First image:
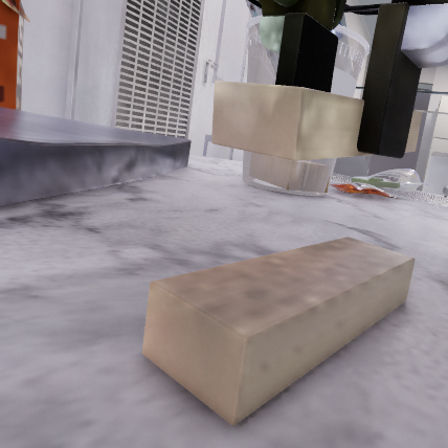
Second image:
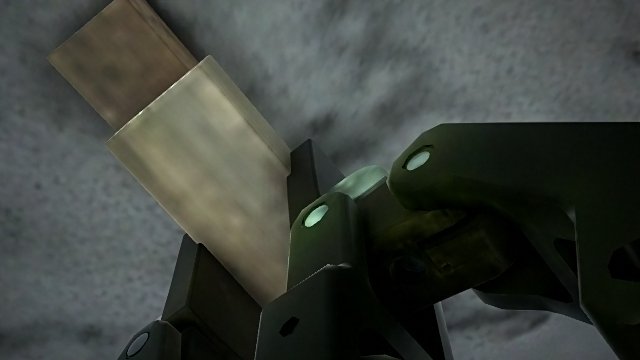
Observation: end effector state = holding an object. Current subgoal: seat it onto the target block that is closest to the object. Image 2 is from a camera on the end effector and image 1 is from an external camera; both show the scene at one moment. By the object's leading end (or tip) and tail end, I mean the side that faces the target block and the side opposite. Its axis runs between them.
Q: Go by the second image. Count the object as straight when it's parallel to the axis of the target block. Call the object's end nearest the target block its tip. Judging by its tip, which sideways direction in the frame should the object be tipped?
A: Left
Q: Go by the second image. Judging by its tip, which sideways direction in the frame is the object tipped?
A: Right
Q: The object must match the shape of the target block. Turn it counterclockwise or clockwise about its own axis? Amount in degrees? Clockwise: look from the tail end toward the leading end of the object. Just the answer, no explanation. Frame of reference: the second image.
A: 1° clockwise
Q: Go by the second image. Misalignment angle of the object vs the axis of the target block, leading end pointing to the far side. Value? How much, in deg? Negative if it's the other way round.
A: 4
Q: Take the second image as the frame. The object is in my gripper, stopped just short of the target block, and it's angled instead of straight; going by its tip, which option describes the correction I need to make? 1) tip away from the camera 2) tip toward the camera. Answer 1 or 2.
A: 2
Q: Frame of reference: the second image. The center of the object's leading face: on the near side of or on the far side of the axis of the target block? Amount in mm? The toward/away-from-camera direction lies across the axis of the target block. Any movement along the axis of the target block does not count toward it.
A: 5 mm to the far side
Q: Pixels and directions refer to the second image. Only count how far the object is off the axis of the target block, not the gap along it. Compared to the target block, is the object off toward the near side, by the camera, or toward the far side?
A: Toward the far side, 5 mm.
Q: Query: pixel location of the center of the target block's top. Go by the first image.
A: [318, 266]
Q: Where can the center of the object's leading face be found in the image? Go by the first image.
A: [335, 148]
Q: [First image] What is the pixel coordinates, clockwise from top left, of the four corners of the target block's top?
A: [146, 280], [347, 235], [417, 258], [247, 340]
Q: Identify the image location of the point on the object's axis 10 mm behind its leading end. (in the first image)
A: [339, 115]
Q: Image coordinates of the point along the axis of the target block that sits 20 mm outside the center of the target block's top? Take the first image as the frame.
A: [331, 187]
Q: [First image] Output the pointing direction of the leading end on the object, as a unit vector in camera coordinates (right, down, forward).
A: [-0.11, 0.97, 0.22]
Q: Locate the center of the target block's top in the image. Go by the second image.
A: [188, 141]
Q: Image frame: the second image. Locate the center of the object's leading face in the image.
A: [278, 218]
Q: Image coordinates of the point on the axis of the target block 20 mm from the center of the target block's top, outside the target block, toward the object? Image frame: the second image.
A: [179, 171]
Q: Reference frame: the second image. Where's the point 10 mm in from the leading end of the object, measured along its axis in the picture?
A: [276, 236]
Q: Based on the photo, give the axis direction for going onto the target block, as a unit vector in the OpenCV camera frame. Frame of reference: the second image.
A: [-0.07, -0.40, 0.91]
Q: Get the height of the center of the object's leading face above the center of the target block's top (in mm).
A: 30
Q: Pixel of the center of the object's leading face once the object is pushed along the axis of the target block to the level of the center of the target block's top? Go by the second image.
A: [276, 168]
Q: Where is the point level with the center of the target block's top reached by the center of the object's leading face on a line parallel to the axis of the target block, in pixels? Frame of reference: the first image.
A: [319, 241]
